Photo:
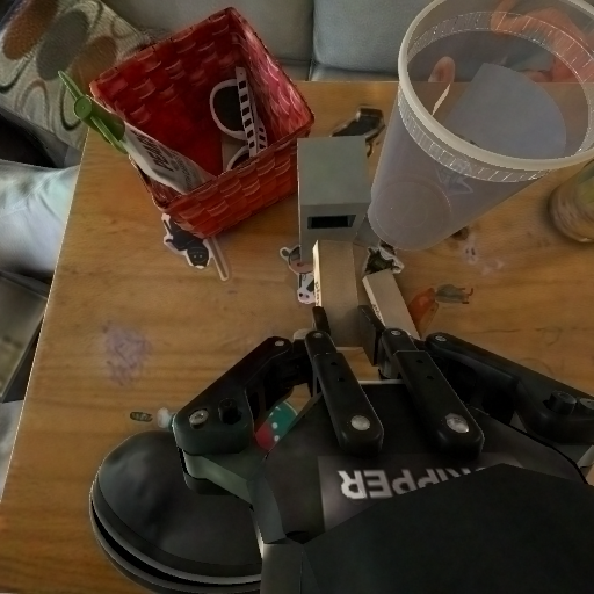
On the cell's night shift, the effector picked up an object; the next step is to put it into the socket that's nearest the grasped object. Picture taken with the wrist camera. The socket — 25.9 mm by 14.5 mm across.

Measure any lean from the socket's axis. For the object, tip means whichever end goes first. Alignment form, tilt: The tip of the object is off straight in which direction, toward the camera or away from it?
The tip is off straight by 8° away from the camera.
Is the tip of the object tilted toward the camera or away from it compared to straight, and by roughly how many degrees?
Away from the camera, 8°
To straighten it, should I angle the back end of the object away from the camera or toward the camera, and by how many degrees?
Away from the camera, 8 degrees
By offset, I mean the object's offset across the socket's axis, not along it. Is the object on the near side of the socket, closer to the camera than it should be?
No
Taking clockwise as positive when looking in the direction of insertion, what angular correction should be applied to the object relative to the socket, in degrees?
-12°
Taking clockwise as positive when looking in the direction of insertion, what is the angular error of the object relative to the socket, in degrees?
12°
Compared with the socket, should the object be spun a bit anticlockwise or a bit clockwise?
anticlockwise
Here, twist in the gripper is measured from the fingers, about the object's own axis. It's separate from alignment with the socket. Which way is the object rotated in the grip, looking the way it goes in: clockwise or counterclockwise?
clockwise
